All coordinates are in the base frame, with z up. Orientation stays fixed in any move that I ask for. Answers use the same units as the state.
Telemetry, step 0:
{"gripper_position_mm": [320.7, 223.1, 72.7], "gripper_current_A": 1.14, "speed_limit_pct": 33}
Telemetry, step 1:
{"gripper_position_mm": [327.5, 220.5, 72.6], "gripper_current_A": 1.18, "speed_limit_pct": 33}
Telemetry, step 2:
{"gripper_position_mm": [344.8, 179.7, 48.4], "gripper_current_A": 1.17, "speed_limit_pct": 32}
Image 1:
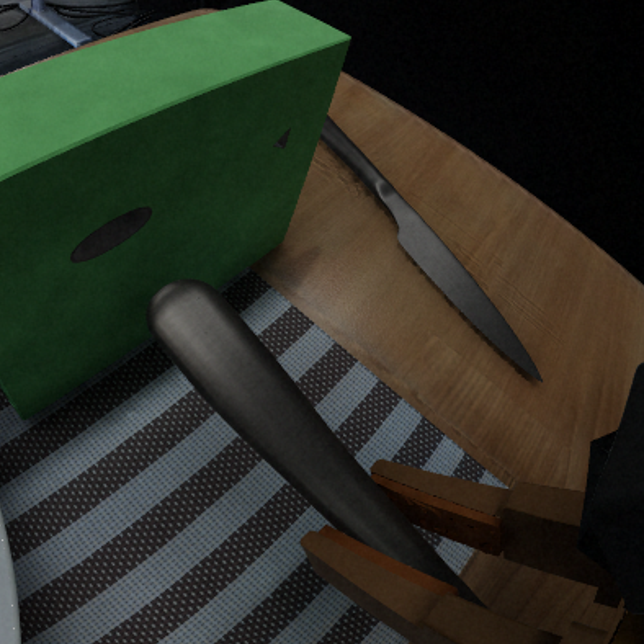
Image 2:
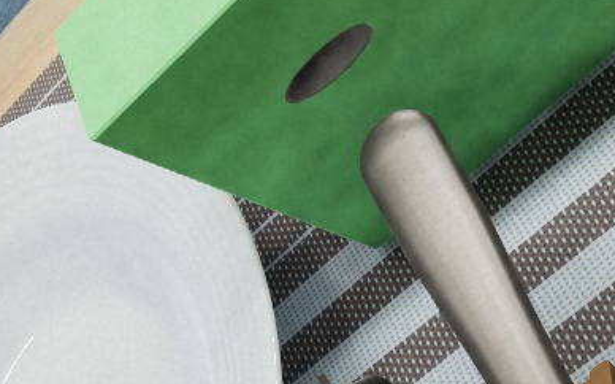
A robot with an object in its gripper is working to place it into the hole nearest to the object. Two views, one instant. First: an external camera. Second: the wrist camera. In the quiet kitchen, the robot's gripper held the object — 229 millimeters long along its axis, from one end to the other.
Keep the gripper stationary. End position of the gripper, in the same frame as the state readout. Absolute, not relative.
[344.8, 179.7, 48.4]
